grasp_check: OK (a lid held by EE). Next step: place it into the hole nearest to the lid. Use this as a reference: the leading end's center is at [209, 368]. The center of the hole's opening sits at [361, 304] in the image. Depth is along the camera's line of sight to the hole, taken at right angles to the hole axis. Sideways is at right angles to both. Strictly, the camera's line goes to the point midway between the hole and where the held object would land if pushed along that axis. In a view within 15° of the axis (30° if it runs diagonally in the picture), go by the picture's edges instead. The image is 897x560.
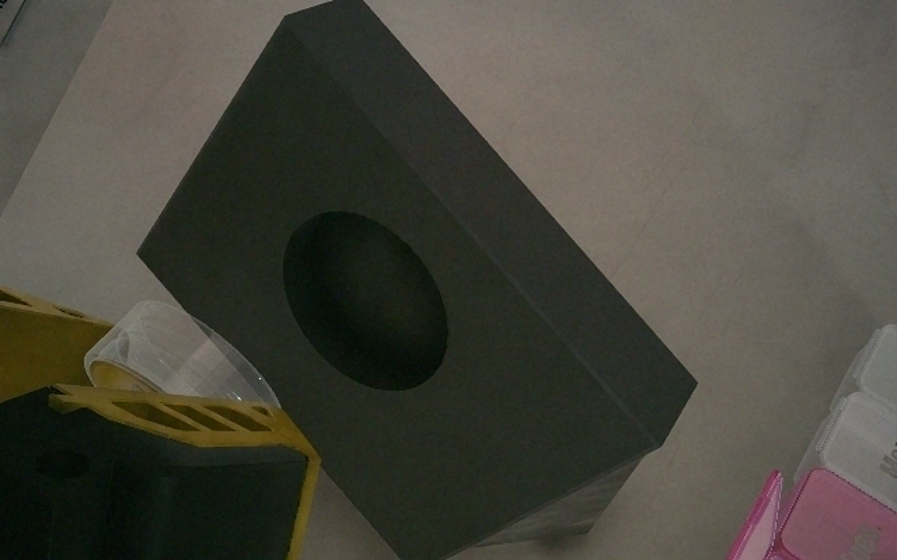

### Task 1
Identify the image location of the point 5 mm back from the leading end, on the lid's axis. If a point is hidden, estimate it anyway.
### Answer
[192, 386]
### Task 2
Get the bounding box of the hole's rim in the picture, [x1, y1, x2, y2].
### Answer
[283, 212, 447, 391]
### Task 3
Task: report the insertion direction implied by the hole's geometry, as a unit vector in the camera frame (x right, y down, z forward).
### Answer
[0.51, -0.43, 0.75]
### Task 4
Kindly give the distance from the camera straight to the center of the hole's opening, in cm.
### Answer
17.6 cm
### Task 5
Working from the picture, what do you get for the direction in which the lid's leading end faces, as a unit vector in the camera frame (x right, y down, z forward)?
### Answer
[0.52, -0.67, 0.53]
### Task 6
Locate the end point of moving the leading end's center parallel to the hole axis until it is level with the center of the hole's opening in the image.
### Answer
[260, 332]
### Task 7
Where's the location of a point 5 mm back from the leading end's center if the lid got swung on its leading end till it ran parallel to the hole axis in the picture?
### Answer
[191, 380]
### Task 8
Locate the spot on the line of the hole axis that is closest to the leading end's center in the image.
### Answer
[311, 343]
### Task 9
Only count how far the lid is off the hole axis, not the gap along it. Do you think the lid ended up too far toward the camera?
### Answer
No
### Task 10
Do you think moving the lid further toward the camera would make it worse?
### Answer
No
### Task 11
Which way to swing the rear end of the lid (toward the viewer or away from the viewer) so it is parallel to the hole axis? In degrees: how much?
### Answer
15° toward
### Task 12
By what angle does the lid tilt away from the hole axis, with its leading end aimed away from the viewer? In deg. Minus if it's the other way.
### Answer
-15
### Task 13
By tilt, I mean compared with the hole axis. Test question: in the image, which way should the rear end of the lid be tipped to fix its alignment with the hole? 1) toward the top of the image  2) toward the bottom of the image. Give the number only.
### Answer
1
